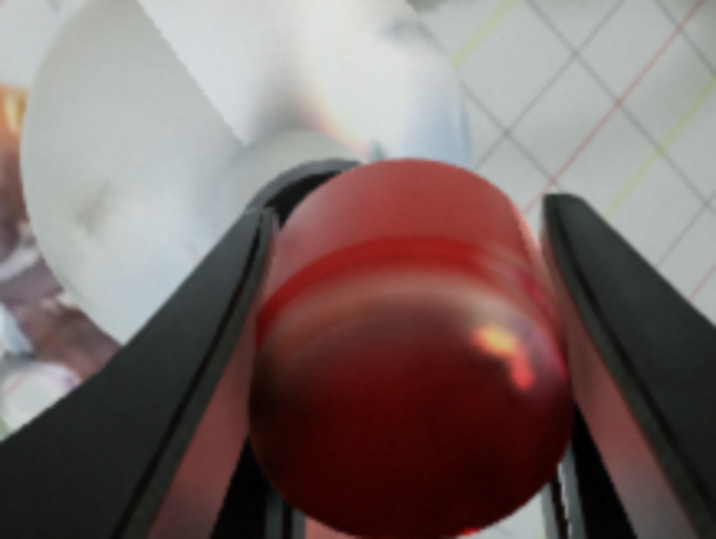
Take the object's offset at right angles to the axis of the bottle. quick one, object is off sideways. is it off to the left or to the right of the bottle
to the right

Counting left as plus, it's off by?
-5.8 mm

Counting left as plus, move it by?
5.8 mm

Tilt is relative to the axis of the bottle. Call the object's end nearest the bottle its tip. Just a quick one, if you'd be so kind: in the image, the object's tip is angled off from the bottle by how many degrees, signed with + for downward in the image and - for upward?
-5°

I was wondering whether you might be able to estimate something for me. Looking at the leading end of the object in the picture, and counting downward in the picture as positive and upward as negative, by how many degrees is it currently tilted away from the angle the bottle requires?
-5°

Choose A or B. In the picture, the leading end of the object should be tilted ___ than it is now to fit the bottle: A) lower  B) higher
A

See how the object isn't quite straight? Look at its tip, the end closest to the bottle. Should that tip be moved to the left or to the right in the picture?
Left

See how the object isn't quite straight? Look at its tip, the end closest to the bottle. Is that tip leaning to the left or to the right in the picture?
Right

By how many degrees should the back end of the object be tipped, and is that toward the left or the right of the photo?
20°, toward the right.
